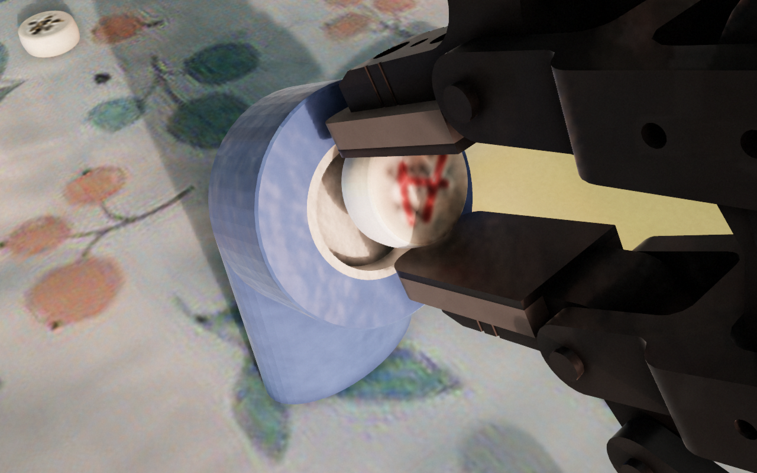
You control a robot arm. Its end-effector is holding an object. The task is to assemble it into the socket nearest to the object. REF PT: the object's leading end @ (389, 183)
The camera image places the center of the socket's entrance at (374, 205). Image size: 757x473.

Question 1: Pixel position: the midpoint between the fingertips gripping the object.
(425, 186)
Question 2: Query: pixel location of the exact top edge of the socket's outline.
(382, 139)
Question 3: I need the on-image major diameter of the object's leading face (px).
124 px
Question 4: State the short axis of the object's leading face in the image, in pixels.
97 px
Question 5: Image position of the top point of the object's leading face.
(394, 121)
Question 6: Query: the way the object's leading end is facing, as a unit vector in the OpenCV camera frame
[-0.60, -0.04, 0.80]
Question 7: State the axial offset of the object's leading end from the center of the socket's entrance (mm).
3 mm
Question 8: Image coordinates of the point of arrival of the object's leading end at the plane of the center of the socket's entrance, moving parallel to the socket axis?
(381, 182)
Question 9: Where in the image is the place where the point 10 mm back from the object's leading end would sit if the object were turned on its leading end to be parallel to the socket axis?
(419, 185)
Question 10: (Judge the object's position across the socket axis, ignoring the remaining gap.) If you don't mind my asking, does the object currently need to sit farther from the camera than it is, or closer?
closer
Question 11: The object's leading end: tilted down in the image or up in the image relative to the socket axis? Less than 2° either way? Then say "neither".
Down
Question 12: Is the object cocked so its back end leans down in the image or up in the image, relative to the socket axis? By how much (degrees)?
Up, 4.5°
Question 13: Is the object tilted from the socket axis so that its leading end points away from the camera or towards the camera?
Towards
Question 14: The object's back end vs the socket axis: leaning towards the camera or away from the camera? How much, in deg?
Away, 4.8°
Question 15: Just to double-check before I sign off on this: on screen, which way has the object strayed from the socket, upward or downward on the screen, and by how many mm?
Upward, 5 mm
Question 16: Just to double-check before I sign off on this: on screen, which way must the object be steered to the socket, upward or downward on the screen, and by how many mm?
Downward, 5 mm
